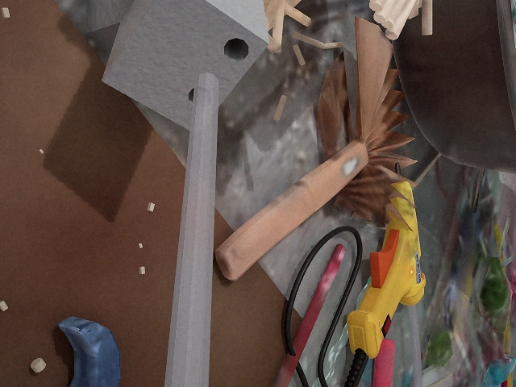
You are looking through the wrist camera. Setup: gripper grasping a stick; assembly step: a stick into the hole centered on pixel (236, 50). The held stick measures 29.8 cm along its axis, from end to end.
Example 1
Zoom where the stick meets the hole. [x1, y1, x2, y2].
[160, 20, 300, 160]
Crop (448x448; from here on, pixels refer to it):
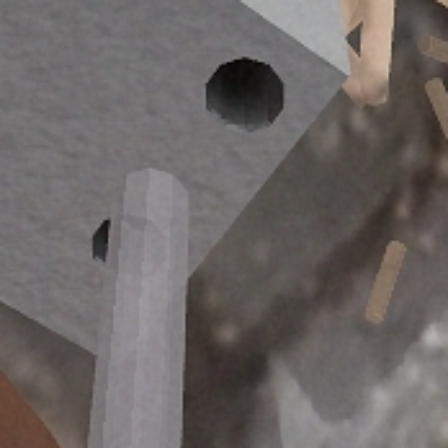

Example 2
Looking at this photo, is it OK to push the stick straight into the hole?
Not yet. Shift the stick 9 mm right and 3 mm closer to the camera. Then push it straight in.

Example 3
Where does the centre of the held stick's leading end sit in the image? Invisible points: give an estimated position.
(151, 201)

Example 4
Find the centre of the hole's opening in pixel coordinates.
(245, 96)

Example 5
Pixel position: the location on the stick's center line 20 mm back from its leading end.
(143, 322)

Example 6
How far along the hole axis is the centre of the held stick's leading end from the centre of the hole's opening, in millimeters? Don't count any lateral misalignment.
16 mm

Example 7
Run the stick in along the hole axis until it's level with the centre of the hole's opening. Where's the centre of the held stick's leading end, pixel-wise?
(154, 122)

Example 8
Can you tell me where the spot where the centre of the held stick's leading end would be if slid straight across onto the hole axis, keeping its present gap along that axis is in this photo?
(248, 174)

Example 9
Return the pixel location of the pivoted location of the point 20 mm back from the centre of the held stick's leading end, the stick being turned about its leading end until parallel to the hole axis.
(146, 321)

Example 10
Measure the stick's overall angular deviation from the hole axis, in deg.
1°
